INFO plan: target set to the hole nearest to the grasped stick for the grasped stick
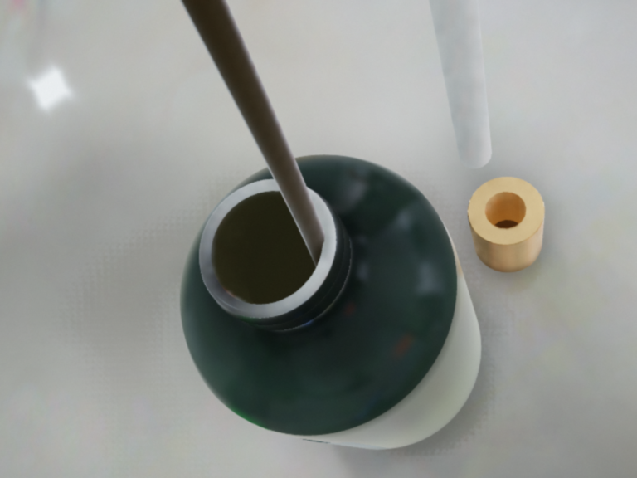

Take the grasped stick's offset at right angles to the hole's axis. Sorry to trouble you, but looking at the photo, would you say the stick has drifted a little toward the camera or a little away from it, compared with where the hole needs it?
away
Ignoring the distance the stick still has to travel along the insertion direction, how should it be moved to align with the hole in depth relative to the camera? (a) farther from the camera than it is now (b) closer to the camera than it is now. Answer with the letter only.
b
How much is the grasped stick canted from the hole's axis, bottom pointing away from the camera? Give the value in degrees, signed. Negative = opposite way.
-1
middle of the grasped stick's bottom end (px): (475, 155)
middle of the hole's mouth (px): (505, 210)
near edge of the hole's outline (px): (507, 228)
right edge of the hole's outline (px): (526, 207)
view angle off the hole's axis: 22°
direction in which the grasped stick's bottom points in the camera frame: [0.29, 0.34, 0.90]
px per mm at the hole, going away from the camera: 3.3
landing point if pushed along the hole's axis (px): (481, 194)
